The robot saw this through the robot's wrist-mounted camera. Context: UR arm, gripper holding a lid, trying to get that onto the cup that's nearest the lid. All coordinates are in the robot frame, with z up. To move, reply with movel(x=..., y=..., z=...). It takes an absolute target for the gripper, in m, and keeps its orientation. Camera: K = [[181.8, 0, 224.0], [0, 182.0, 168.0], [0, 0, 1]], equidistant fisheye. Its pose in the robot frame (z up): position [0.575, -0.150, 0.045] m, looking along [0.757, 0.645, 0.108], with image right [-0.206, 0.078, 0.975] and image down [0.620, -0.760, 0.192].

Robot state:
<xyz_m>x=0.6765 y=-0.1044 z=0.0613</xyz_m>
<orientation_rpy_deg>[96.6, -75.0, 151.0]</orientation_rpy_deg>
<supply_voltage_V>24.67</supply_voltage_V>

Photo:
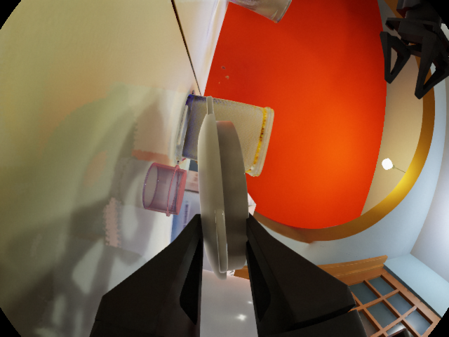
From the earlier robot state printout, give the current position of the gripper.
x=0.6765 y=-0.1044 z=0.0613
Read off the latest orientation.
[96.6, -75.0, 151.0]
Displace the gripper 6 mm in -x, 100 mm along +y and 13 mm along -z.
movel(x=0.6705, y=-0.0044, z=0.0483)
